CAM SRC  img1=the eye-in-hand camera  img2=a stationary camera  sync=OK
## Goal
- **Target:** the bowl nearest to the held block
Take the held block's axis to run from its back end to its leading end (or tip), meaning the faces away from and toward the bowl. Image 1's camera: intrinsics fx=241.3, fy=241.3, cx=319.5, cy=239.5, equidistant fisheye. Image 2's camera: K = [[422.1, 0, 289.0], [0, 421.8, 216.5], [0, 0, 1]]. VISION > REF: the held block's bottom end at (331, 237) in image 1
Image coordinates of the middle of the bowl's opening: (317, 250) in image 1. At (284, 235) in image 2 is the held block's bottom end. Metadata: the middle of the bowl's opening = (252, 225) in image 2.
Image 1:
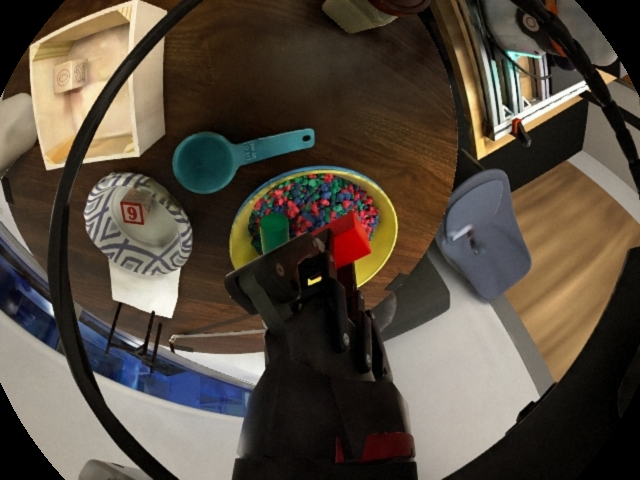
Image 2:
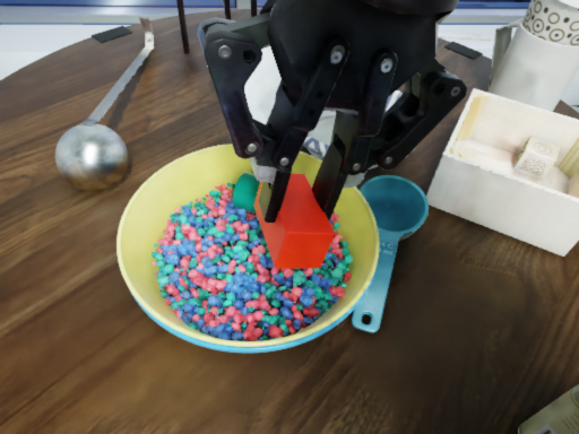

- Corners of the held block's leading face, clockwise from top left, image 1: (295, 240), (352, 209), (368, 234), (313, 261)
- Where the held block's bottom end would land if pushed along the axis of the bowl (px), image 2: (284, 248)
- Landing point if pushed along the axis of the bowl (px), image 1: (328, 228)
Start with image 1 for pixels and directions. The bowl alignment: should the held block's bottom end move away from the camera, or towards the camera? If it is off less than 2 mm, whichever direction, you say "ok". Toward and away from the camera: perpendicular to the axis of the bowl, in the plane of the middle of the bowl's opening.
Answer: Away
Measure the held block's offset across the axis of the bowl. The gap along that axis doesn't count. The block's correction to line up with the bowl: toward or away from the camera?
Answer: Away
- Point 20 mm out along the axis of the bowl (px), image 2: (251, 205)
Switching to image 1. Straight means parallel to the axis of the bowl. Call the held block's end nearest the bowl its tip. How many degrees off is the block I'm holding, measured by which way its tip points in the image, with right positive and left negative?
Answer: 11°
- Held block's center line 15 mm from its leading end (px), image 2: (290, 217)
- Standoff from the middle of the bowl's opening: 14 mm
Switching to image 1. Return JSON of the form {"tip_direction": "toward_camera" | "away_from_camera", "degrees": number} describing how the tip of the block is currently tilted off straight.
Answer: {"tip_direction": "away_from_camera", "degrees": 11}
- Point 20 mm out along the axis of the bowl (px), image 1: (321, 264)
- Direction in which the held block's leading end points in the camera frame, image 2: [-0.25, 0.77, 0.59]
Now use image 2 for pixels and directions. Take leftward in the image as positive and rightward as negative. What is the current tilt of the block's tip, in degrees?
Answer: 12°
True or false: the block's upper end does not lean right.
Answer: false
